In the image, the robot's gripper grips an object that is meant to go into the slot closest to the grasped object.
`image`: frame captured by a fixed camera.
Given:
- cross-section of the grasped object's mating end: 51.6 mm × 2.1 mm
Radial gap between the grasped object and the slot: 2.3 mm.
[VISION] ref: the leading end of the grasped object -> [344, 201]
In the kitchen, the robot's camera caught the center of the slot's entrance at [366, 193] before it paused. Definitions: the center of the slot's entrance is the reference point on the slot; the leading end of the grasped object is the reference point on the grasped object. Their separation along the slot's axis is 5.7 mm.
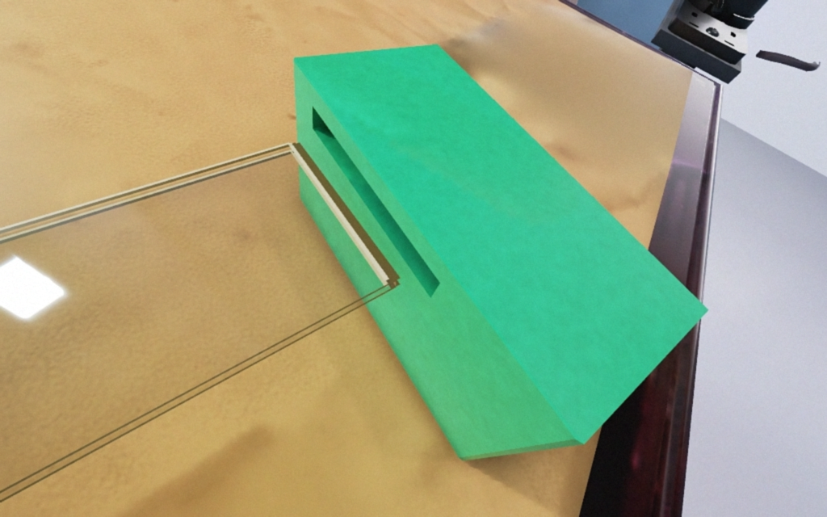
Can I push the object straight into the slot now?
No. Swing the object's back end 4 deg toward the top of the picture and 5 deg nearer to the camera, pivoting on its leading end. Turn it 11 deg clockwise, as seen from its back end. Then guide it straight in.

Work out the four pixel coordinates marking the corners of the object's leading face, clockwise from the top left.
[298, 141], [405, 275], [405, 281], [300, 148]

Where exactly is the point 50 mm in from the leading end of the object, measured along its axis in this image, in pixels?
[78, 305]

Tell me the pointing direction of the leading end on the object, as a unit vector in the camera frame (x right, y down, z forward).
[0.83, -0.42, 0.38]

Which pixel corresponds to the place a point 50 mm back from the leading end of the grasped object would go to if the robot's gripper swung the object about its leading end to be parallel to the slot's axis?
[57, 292]

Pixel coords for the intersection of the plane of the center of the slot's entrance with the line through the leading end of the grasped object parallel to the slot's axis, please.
[366, 194]
